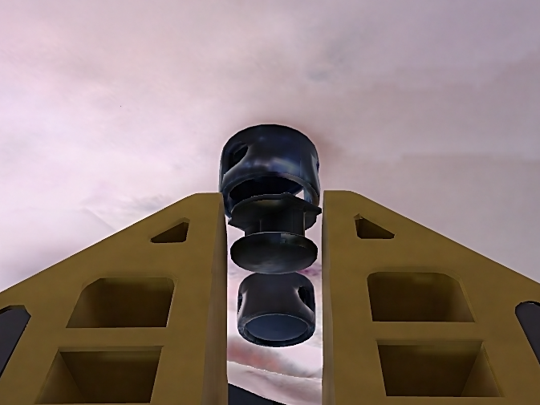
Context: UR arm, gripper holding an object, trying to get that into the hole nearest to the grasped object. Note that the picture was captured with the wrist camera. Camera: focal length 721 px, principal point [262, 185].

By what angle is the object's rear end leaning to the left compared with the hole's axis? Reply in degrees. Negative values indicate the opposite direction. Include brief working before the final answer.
Leading end at [274, 212]
10 mm back along its center line: [273, 273]
If it were straight, that would be at [273, 268]
The difference has a component of 0.0 px to the right
At about 6.82 px/mm, that's 0.0 / 6.82 = 0.0 mm
Its rear end leans asin(0.0 / 10) = 0° that way
Answer: 0
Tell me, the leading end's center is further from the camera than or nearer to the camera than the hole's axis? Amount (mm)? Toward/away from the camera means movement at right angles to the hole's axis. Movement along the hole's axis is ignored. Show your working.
Leading end at [274, 212], hole at [269, 203]
Gap along the axis ≈ 3.5 mm
Pushed straight in, it lands at [274, 195]
Its miss has a component of 8.7 px nearer to the camera
Scale that way ≈ 3.86 px/mm
Offset = 8.7 / 3.86 = 2.3 mm
Answer: 2.3 mm nearer
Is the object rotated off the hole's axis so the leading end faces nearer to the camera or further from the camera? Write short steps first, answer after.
Leading end at [274, 212]
10 mm back along its center line: [273, 273]
If it were straight, that would be at [273, 268]
The difference has a component of 6.7 px further from the camera
At about 3.65 px/mm, that's 6.7 / 3.65 = 1.8 mm
Its rear end leans asin(1.8 / 10) = 10° that way, so its leading end points nearer to the camera
Answer: nearer
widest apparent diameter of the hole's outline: 83 px
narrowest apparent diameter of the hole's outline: 51 px
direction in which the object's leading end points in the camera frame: [0.01, -0.88, 0.47]
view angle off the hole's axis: 53°
